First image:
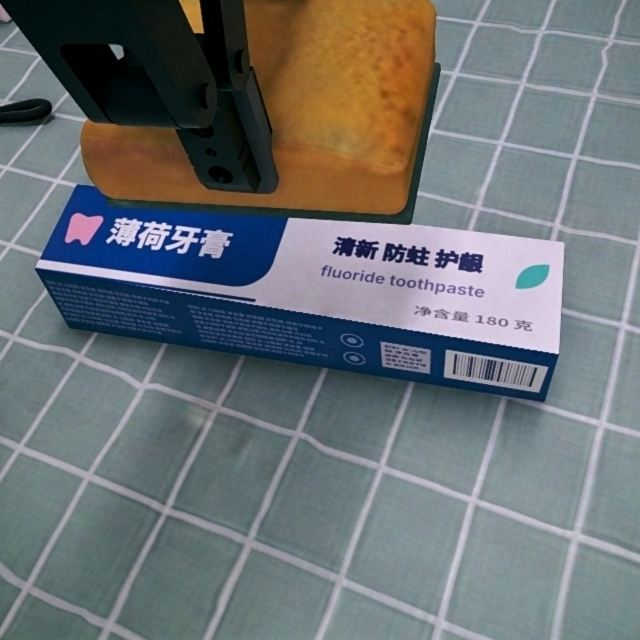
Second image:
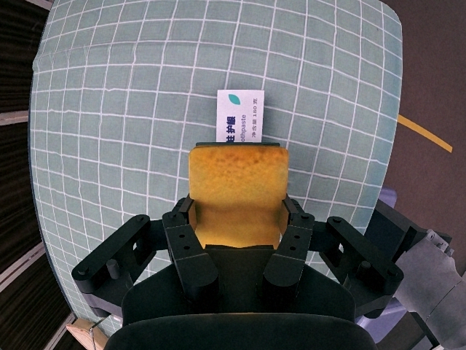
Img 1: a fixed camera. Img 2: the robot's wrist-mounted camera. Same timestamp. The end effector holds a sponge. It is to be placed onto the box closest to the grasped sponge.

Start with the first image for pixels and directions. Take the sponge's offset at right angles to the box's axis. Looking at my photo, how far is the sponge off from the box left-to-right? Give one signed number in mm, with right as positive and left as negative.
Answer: +9.2 mm

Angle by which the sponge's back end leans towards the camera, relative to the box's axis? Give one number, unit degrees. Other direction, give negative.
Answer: -1

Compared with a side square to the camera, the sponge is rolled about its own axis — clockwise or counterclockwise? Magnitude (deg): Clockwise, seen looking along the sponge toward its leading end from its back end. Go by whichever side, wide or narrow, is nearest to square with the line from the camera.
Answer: 26 deg clockwise

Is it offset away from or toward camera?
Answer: Toward

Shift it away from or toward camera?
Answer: Away

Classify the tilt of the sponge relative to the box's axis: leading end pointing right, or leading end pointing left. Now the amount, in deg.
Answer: 2 deg right

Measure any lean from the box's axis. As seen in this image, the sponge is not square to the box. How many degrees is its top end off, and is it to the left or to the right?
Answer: 2 degrees, to the left
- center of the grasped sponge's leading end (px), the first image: (277, 138)
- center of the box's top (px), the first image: (283, 256)
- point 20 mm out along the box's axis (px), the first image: (274, 226)
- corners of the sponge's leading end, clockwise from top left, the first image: (173, 71), (441, 70), (412, 227), (108, 209)
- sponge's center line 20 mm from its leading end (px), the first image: (261, 89)
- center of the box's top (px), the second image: (237, 186)
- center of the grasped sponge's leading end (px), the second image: (237, 199)
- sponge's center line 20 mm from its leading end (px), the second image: (237, 210)
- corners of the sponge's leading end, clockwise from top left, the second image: (195, 142), (279, 142), (271, 245), (203, 245)
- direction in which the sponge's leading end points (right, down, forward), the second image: [0.02, -0.30, 0.95]
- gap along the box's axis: 68.0 mm
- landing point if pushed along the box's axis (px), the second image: (237, 177)
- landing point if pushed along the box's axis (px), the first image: (307, 260)
